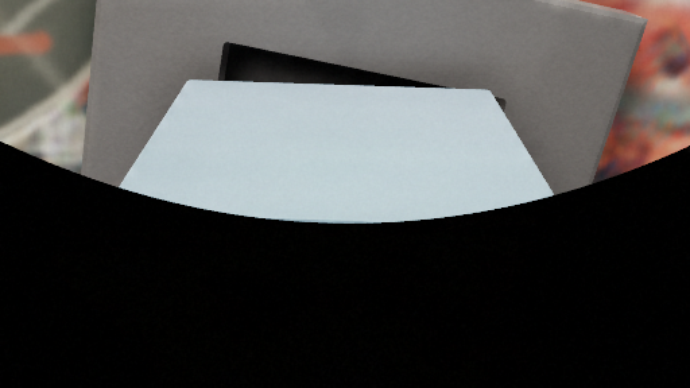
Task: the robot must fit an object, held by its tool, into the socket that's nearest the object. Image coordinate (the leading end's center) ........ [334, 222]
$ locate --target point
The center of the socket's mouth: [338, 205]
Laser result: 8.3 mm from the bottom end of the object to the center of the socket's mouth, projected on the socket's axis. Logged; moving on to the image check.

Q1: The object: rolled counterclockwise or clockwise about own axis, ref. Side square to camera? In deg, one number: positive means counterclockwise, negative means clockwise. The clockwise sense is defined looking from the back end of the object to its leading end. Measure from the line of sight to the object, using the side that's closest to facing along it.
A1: -1
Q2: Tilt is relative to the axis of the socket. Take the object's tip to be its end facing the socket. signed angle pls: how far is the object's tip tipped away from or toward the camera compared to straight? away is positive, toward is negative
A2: -4°
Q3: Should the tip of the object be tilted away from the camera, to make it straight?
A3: Yes
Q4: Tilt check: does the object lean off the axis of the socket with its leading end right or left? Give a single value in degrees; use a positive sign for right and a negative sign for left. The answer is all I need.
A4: 0
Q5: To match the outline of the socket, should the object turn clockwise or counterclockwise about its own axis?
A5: Clockwise
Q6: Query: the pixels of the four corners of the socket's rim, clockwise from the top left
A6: [223, 41], [507, 99], [436, 345], [184, 300]
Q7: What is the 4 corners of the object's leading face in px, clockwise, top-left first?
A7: [186, 78], [491, 88], [460, 343], [200, 336]
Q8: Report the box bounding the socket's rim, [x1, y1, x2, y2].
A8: [184, 41, 507, 345]
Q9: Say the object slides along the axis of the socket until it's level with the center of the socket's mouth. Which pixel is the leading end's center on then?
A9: [335, 207]
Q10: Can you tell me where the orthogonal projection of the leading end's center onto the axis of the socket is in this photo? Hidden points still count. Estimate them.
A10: [338, 219]
